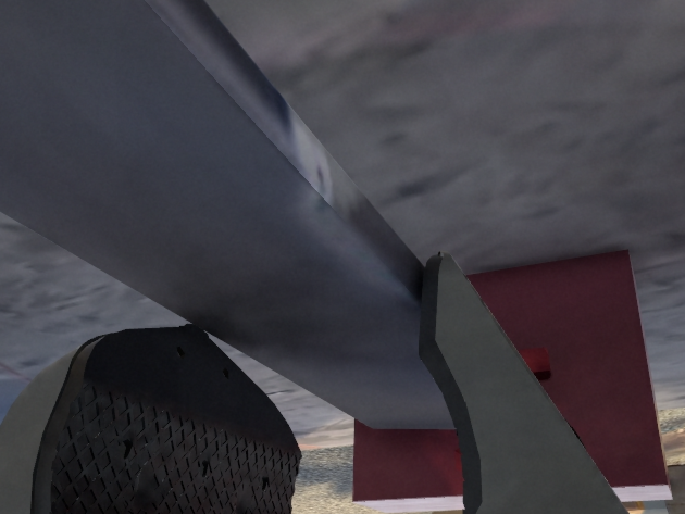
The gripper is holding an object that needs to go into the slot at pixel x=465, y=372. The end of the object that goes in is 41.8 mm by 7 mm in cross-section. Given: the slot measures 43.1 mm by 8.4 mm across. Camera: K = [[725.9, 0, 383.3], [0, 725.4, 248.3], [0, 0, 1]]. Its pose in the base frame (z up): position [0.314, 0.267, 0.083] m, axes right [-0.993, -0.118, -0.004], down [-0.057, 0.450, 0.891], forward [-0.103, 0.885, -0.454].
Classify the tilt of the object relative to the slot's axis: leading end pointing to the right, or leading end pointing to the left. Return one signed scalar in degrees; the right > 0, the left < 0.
-0.5
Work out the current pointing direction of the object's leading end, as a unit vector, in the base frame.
[-0.47, 0.88, 0.01]
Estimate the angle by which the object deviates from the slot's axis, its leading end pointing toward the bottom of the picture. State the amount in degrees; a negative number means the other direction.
0.5
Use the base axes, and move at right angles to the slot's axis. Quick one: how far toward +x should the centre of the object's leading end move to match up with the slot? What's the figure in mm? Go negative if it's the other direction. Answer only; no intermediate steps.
-3
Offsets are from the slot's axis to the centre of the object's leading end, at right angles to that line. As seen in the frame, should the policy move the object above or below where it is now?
Above
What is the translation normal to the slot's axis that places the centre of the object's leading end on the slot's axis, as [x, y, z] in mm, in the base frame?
[-2.8, -1.5, -11.8]
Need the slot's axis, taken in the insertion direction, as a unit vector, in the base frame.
[-0.48, 0.88, 0.00]
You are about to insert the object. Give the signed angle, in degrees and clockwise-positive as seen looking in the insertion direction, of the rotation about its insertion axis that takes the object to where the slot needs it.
-4.9°
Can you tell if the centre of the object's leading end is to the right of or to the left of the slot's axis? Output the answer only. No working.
left
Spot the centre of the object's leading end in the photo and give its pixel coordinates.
(451, 416)
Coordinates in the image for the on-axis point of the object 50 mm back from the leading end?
(375, 353)
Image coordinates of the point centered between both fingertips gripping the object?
(315, 283)
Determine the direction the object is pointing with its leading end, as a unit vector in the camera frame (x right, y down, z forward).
[0.37, 0.43, 0.83]
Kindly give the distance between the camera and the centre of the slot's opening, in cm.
18.9 cm
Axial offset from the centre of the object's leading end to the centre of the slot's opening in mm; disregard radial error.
3 mm
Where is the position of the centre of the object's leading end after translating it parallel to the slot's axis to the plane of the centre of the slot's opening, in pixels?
(454, 419)
